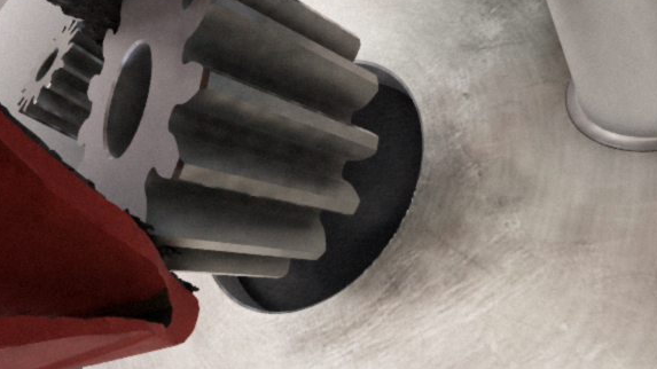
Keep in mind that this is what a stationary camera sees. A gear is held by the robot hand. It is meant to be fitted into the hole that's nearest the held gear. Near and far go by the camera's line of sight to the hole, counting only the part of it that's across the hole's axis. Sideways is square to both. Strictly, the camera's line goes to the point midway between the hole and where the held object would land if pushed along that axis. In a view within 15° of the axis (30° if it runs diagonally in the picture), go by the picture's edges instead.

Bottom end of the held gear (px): (280, 146)
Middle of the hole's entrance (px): (295, 175)
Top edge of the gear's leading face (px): (331, 21)
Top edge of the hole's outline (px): (372, 63)
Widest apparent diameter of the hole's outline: 274 px
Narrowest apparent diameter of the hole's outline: 185 px
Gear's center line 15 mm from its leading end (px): (198, 121)
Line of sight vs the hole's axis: 49°
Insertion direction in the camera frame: [0.61, 0.40, 0.69]
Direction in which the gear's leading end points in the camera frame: [0.74, 0.18, 0.64]
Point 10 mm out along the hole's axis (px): (259, 151)
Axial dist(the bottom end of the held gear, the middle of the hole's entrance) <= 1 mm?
No
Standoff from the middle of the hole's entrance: 10 mm
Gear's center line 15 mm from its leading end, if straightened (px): (211, 97)
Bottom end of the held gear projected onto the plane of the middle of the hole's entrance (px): (316, 173)
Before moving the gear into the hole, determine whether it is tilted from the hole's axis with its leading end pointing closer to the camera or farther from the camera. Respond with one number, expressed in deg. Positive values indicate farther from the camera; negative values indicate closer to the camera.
-1
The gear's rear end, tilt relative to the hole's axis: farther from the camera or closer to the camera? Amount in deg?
1° farther
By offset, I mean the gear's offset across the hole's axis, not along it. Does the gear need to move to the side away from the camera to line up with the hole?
Yes
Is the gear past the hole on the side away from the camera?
No
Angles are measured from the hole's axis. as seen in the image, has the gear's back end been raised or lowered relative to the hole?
it's been lowered.
